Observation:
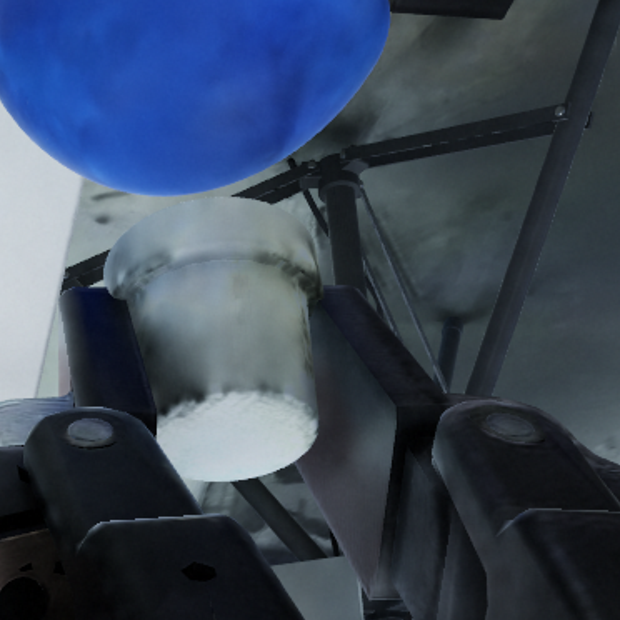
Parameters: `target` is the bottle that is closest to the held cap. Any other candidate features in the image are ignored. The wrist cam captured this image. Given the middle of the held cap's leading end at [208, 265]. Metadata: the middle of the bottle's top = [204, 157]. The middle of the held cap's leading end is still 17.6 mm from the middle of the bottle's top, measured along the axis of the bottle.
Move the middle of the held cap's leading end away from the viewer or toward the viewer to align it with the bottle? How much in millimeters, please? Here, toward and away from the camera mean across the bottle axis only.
Away, 1.6 mm
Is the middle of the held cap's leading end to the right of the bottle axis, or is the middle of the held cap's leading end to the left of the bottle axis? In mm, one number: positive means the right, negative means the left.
-0.3
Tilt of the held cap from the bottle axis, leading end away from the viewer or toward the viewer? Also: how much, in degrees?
Away, 5°
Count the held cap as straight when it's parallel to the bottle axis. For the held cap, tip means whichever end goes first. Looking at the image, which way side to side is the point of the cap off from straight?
Left
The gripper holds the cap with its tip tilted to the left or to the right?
The tip is tilted to the left.
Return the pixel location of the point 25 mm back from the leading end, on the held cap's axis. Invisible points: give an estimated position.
[231, 441]
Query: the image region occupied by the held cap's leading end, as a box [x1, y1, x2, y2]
[103, 194, 314, 327]
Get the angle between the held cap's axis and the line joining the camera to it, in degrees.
52°
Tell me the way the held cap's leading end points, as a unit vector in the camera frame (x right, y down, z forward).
[-0.01, -0.83, 0.55]
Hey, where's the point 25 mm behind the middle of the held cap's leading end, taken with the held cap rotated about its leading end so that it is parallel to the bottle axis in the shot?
[220, 451]
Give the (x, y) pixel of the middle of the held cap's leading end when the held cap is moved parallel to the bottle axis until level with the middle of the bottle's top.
[201, 149]
